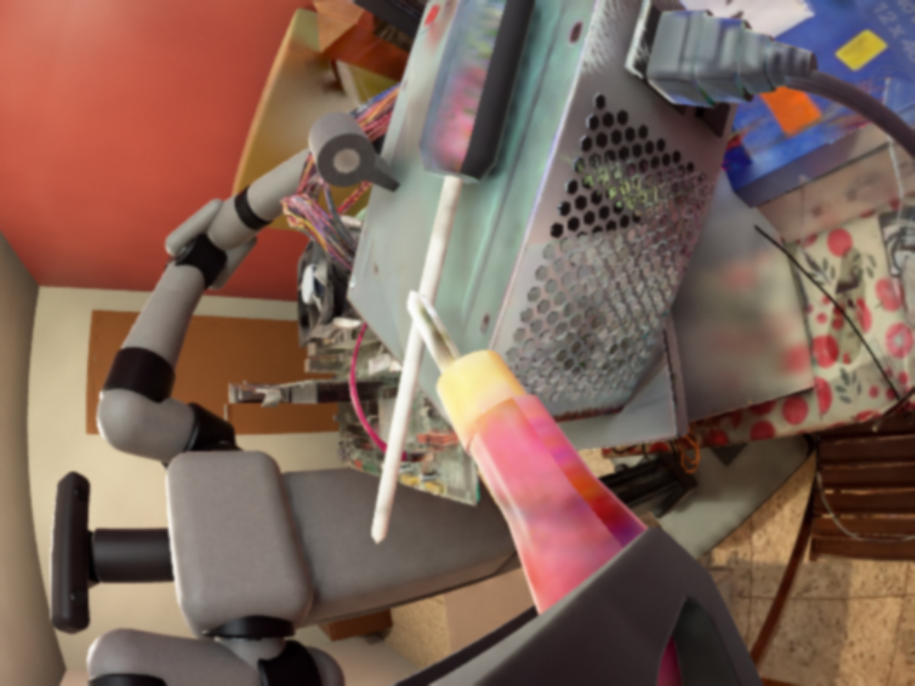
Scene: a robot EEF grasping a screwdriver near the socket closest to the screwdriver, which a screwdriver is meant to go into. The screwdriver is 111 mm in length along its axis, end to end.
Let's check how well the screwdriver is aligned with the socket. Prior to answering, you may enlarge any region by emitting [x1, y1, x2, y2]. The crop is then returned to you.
[230, 50, 590, 410]
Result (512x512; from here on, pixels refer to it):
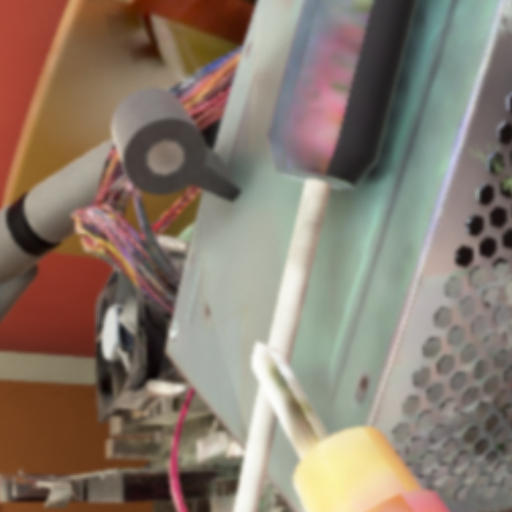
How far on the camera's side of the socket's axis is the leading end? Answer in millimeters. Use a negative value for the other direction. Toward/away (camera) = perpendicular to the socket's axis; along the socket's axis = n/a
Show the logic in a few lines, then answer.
Leading end at (256, 341), socket at (165, 157)
Gap along the axis ≈ 69.7 mm
Pushed straight in, it lands at (175, 176)
Its miss has a component of 21.4 px further from the camera
Scale that way ≈ 3.33 px/mm
Offset = 21.4 / 3.33 = 6.4 mm
=> -6.4
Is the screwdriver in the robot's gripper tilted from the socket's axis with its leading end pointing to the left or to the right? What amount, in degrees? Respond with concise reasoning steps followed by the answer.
Leading end at (256, 341)
30 mm back along its center line: (327, 468)
If it were straight, that would be at (320, 470)
The difference has a component of 6.9 px to the right
At about 6.73 px/mm, that's 6.9 / 6.73 = 1.0 mm
Its tail end leans asin(1.0 / 30) = 2° that way, so its leading end points to the left
=> Left, 2 deg
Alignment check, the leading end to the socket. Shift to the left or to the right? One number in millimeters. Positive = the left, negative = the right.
+0.3
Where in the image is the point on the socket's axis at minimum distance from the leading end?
(242, 318)
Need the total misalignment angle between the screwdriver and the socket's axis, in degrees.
2 deg
